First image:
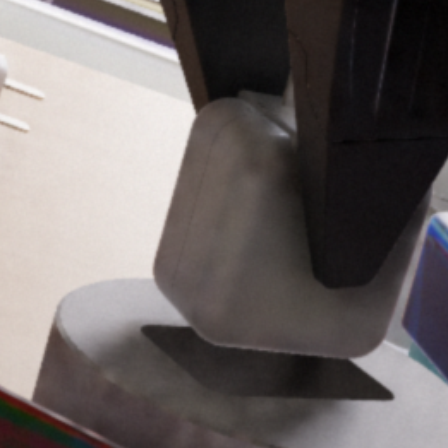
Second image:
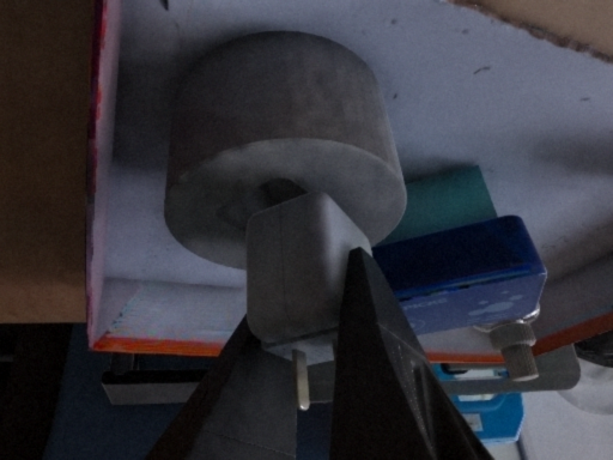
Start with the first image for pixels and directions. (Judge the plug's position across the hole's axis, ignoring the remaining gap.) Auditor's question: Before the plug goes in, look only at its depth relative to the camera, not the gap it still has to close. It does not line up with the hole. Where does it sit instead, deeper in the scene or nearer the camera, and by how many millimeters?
Deeper in the scene, 7.5 mm

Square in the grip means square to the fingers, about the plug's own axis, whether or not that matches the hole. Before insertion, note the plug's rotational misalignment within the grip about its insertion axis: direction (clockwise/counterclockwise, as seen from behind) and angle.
Clockwise, 8°

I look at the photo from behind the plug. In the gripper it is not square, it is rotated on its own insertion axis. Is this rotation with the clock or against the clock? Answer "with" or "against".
with

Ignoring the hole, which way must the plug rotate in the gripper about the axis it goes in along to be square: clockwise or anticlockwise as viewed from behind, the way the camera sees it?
anticlockwise

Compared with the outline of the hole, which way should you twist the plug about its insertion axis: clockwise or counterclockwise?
Twist it counterclockwise.

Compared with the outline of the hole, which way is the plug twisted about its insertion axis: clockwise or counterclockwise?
It's twisted clockwise.

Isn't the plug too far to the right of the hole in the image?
No

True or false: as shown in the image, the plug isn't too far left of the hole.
False

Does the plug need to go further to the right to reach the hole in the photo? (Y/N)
Y
